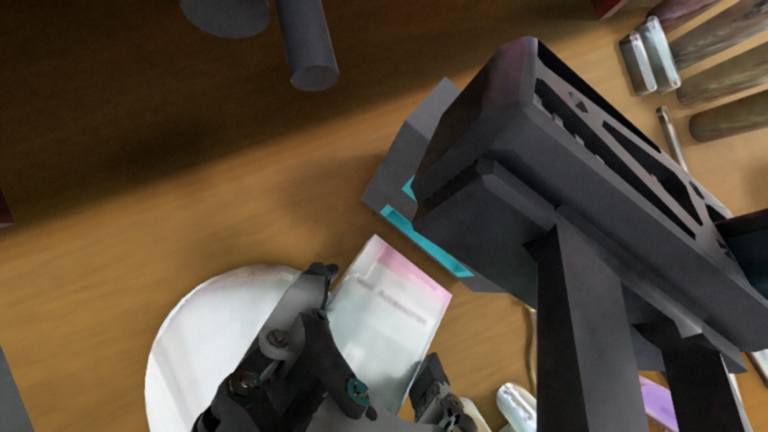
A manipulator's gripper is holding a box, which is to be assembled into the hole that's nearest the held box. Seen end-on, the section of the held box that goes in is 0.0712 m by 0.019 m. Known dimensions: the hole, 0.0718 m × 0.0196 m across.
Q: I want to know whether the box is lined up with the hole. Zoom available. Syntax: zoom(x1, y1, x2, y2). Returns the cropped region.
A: zoom(290, 170, 510, 390)
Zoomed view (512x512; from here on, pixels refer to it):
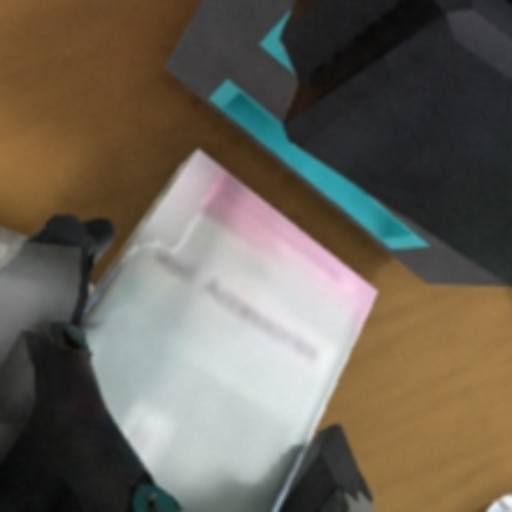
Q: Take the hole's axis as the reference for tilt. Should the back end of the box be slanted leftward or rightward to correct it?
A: It should be slanted leftward.
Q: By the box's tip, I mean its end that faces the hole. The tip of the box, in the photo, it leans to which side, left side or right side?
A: left
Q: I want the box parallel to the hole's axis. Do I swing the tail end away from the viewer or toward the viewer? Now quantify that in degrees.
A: away, 6 degrees
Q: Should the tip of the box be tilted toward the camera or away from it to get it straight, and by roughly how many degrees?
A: Toward the camera, 6°
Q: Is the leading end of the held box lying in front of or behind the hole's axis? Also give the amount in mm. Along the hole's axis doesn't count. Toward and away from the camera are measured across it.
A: behind, 1.9 mm
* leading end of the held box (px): [276, 225]
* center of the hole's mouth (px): [314, 169]
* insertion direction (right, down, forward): [0.58, -0.73, 0.37]
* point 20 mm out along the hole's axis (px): [282, 217]
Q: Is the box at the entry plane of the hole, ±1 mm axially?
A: no
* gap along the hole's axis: 22.7 mm
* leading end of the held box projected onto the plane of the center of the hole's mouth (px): [313, 171]
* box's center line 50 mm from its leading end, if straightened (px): [182, 365]
